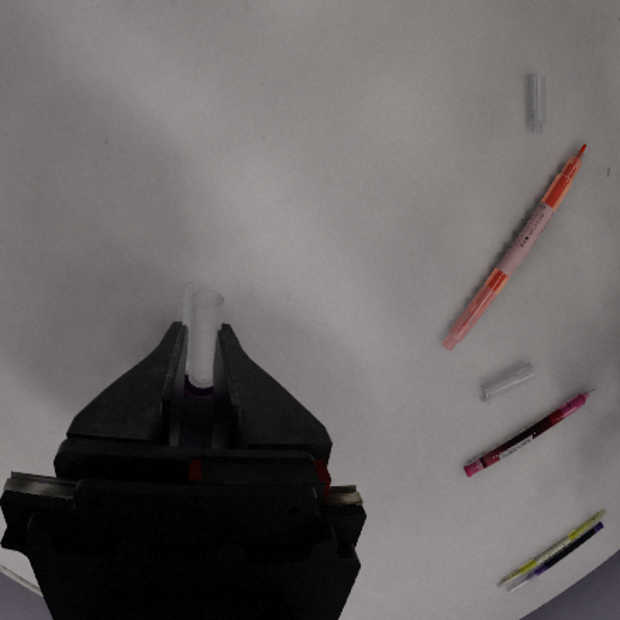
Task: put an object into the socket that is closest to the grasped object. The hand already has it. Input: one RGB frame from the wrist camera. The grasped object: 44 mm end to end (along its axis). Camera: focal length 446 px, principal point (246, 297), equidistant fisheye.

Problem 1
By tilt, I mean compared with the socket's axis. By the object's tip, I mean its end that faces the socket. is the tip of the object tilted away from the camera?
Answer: no

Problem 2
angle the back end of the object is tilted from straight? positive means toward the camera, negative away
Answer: -3°
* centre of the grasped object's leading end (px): (198, 376)
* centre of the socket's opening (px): (197, 381)
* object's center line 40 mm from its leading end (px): (203, 296)
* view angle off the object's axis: 46°
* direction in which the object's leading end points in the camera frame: [-0.11, 0.82, 0.55]
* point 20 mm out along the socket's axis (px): (198, 346)
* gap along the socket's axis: 2 mm
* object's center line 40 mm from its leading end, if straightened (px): (201, 300)
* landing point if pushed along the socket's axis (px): (198, 380)
